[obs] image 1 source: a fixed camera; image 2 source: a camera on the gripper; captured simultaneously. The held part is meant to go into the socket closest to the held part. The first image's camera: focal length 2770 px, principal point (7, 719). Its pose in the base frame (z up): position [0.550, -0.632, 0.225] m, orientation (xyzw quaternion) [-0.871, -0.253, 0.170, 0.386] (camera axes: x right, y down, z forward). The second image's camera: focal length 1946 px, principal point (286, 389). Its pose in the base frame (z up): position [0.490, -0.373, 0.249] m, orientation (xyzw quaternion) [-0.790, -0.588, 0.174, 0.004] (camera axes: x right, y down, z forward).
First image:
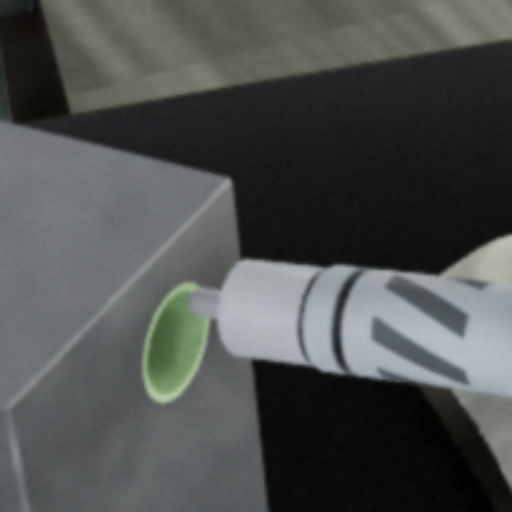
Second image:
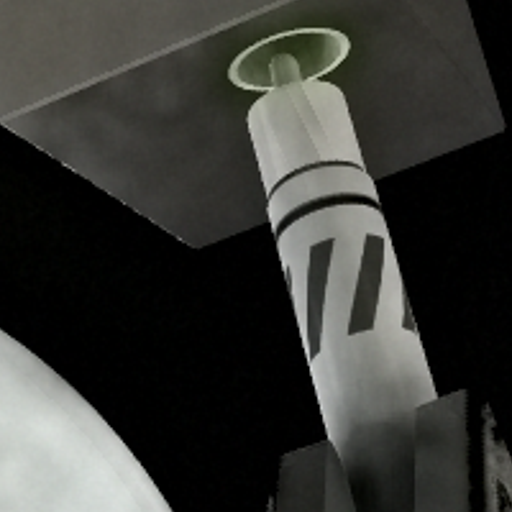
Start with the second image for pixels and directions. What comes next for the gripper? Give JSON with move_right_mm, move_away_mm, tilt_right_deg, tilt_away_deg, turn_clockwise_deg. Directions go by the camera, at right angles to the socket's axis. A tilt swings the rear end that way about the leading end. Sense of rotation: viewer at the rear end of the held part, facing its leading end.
{"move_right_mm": 0.8, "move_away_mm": 6.1, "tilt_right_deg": 0, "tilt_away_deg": 8, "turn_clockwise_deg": 0}
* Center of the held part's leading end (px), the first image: (189, 301)
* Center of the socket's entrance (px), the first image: (176, 342)
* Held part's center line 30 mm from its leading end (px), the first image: (421, 329)
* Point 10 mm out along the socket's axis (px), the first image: (249, 363)
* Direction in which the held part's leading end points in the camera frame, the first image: [-0.81, -0.19, 0.56]
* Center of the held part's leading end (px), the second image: (280, 55)
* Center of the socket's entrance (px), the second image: (289, 60)
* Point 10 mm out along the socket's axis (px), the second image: (311, 137)
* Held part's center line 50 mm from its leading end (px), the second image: (394, 457)
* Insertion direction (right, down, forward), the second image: [-0.25, -0.93, 0.28]
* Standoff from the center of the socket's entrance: 0.002 m
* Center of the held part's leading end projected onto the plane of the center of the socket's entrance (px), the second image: (276, 39)
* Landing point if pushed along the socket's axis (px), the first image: (173, 296)
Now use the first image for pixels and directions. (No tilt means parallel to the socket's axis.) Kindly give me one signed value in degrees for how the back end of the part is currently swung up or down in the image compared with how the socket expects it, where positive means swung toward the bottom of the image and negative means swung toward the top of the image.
-7°
